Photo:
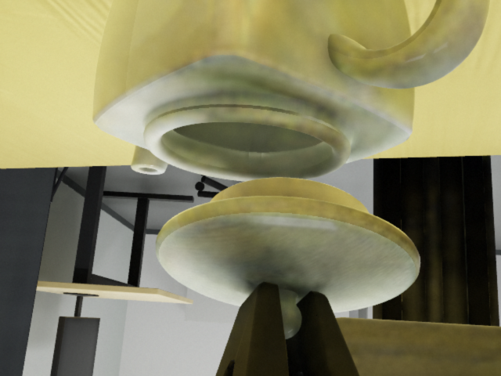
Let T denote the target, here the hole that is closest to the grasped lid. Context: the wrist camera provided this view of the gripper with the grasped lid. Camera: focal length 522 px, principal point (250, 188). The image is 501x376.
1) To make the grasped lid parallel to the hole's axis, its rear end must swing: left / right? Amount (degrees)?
right, 2°

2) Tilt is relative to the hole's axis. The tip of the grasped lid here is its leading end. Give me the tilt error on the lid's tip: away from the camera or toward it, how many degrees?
Away from the camera, 16°

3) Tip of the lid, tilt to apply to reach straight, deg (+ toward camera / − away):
16°

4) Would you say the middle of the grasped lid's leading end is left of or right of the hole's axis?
right

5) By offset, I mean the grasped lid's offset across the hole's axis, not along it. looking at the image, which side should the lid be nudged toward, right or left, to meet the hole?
left

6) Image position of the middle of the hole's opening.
(245, 155)

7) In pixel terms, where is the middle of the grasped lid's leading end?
(287, 219)

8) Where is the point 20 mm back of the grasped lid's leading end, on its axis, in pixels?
(281, 305)

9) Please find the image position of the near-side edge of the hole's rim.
(243, 123)

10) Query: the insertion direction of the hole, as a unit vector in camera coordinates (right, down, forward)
[0.06, -0.97, 0.25]

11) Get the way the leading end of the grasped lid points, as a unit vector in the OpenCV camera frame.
[0.10, -0.85, 0.51]

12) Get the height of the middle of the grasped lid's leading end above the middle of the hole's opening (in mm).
14.8 mm

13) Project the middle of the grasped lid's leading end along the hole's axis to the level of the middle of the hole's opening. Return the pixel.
(290, 157)

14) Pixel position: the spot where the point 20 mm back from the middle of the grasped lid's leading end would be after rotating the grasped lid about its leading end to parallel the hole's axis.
(283, 310)
